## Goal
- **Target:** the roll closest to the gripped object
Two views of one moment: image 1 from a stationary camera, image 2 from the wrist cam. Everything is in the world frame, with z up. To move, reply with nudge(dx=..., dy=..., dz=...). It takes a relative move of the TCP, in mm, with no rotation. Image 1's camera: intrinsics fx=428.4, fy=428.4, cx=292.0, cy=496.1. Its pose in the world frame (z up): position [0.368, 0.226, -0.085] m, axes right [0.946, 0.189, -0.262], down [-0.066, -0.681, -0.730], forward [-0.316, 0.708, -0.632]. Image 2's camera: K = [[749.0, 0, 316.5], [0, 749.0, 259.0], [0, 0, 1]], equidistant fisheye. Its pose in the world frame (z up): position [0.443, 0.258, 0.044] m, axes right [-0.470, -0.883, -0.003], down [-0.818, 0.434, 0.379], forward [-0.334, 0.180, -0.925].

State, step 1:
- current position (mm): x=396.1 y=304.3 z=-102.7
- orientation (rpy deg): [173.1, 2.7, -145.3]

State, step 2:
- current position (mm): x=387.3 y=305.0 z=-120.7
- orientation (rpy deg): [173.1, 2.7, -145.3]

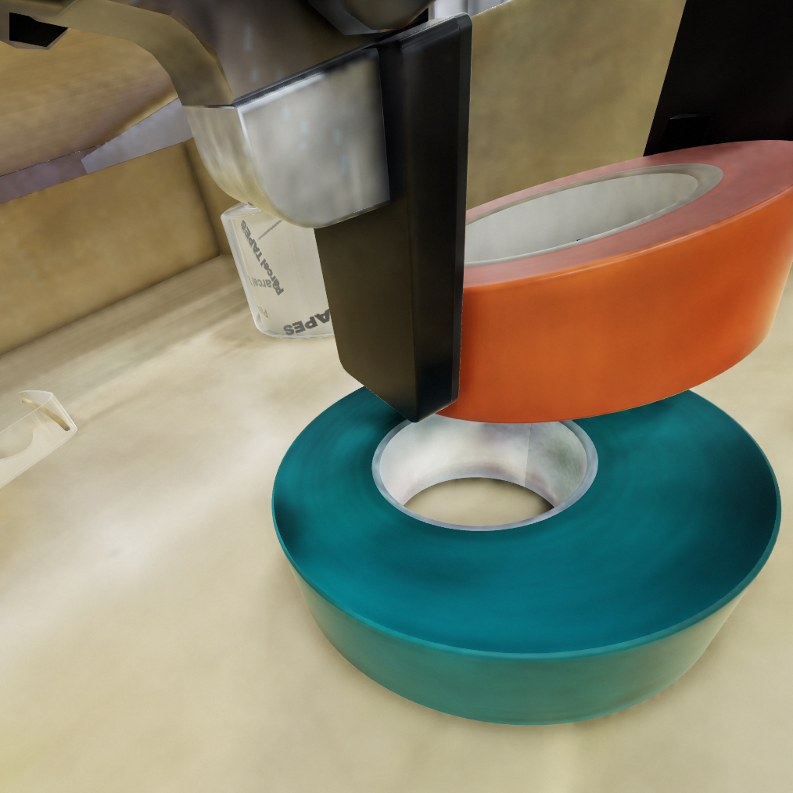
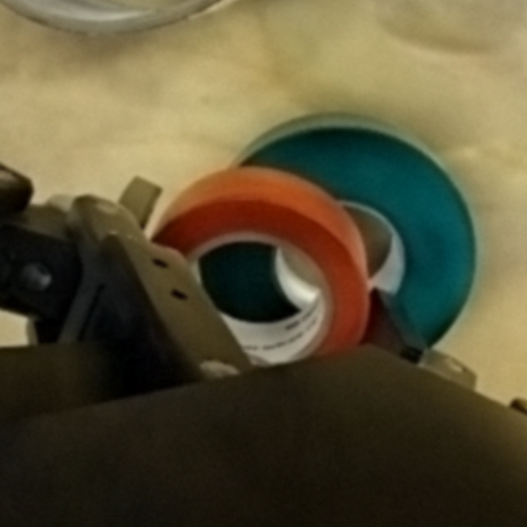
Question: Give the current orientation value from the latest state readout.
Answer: [173.1, 2.7, -145.3]
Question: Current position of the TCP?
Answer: x=387.3 y=305.0 z=-120.7
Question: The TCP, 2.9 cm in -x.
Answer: nudge(dx=-29.0, dy=0.0, dz=0.0)
